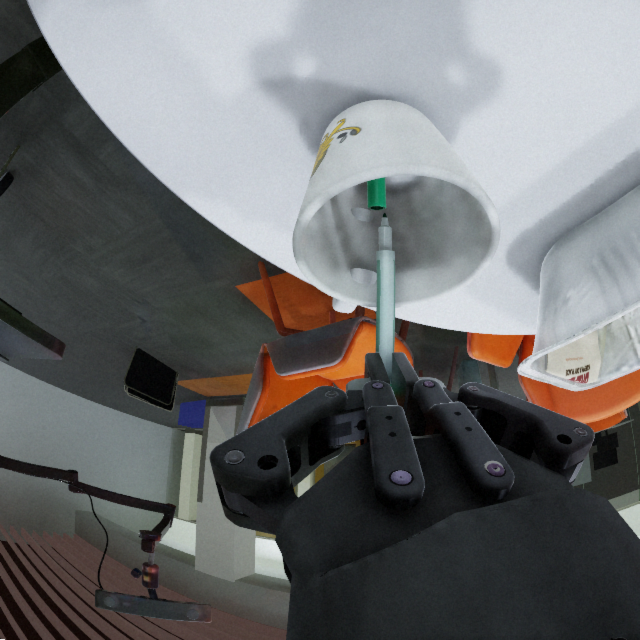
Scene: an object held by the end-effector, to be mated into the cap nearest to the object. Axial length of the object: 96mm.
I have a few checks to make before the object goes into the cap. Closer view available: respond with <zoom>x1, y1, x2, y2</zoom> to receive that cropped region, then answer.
<zoom>320, 200, 420, 300</zoom>
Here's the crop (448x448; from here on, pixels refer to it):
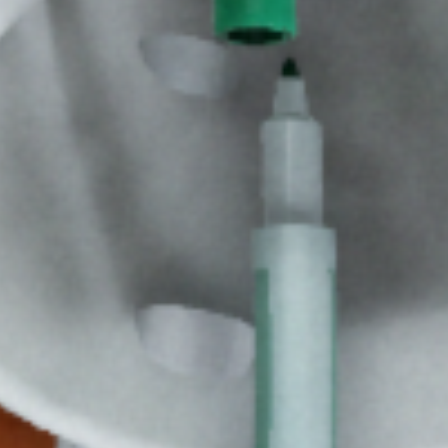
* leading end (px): (289, 57)
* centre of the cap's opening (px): (255, 35)
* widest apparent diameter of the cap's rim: 59 px
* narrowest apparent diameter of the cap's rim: 16 px
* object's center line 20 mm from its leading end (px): (293, 219)
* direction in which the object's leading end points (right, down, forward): [0.00, -1.00, -0.06]
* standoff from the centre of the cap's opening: 3.3 mm
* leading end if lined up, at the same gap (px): (256, 61)
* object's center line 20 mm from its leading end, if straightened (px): (293, 219)
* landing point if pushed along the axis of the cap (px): (288, 31)
